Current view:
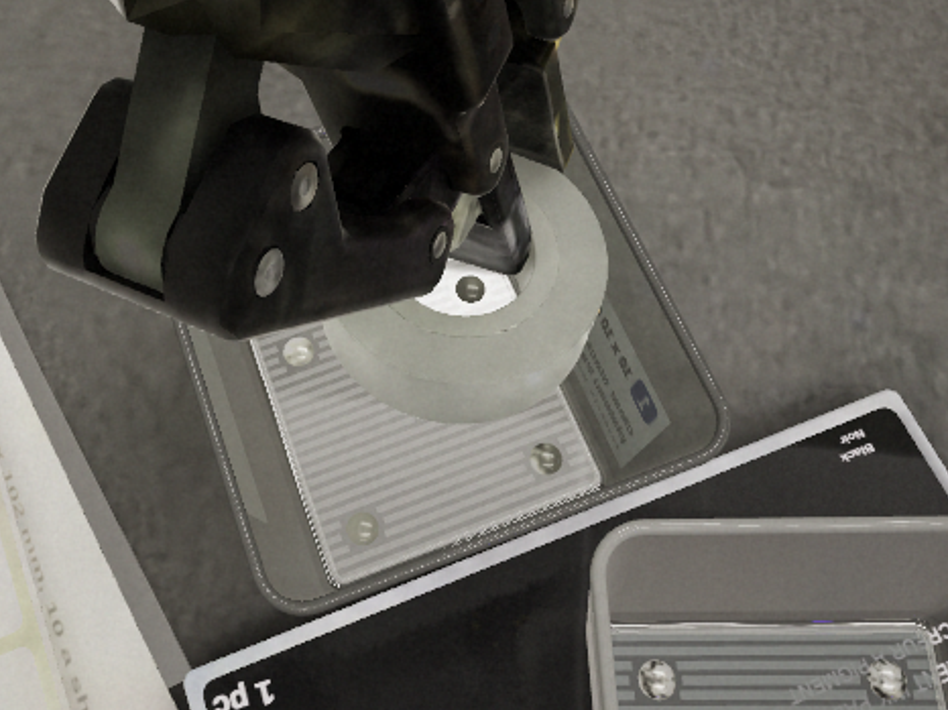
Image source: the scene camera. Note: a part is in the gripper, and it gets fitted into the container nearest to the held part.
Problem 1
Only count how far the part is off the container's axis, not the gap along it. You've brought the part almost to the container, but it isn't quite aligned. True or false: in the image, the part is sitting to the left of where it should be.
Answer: False

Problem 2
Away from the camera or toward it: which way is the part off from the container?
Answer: toward

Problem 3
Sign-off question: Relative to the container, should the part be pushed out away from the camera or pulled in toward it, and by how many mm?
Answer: Out away from the camera, 1 mm

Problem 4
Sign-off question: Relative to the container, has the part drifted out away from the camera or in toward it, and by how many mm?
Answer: In toward the camera, 1 mm

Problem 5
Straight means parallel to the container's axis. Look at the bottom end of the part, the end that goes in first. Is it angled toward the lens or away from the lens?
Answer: toward

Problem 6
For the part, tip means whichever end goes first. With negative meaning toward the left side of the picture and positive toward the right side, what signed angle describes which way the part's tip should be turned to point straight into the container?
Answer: +3°

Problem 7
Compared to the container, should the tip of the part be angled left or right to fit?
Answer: Right.
